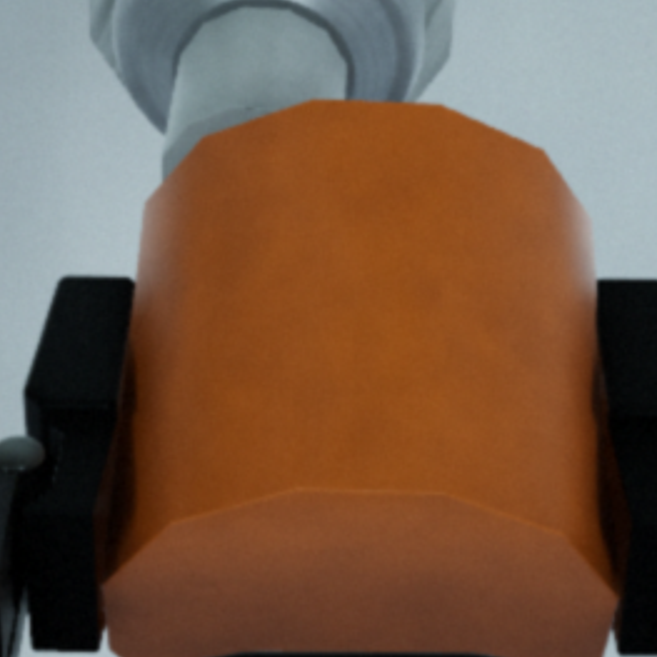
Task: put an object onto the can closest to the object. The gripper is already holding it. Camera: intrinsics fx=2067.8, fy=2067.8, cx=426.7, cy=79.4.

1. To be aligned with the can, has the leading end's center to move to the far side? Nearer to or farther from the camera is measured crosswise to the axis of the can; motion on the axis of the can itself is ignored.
yes
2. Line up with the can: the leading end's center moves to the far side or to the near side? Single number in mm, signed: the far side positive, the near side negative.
+2.6
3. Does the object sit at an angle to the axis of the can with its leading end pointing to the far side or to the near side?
near side
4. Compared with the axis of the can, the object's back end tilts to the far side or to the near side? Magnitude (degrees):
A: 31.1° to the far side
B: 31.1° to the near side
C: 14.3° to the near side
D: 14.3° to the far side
D
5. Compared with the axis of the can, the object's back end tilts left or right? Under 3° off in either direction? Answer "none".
none
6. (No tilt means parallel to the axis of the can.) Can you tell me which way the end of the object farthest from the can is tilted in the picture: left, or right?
Right
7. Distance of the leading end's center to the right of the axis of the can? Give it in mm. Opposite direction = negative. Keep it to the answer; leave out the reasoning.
+11.9
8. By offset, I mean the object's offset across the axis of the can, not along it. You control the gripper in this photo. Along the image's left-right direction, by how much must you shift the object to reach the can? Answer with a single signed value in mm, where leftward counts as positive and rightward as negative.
+11.9 mm
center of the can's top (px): (250, 182)
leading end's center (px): (366, 245)
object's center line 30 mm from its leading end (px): (361, 521)
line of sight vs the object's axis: 52.0°
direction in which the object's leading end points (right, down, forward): [0.00, -0.74, 0.68]
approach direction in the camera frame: [0.00, -0.55, 0.84]
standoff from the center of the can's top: 12.3 mm
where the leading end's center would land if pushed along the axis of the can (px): (369, 170)
